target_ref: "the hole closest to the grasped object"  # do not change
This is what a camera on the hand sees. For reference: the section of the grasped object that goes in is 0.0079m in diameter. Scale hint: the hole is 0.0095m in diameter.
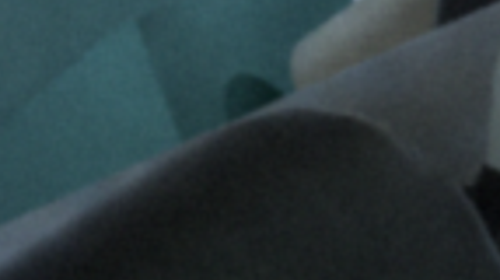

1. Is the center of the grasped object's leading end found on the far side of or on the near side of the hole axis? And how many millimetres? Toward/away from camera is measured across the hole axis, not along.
far side, 0.4 mm
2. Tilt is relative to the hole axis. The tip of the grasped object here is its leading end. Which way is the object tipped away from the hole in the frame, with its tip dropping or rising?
rising
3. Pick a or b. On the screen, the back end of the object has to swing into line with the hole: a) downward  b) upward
b
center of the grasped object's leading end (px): (331, 109)
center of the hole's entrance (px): (286, 146)
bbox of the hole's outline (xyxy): [224, 74, 346, 221]
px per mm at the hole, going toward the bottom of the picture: 18.7
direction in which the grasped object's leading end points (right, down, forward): [-0.76, 0.56, 0.33]
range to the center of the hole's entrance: 10.9 cm
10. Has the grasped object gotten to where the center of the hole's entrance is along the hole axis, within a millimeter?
no
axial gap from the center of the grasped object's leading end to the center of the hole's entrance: 3.2 mm
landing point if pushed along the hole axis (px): (287, 143)
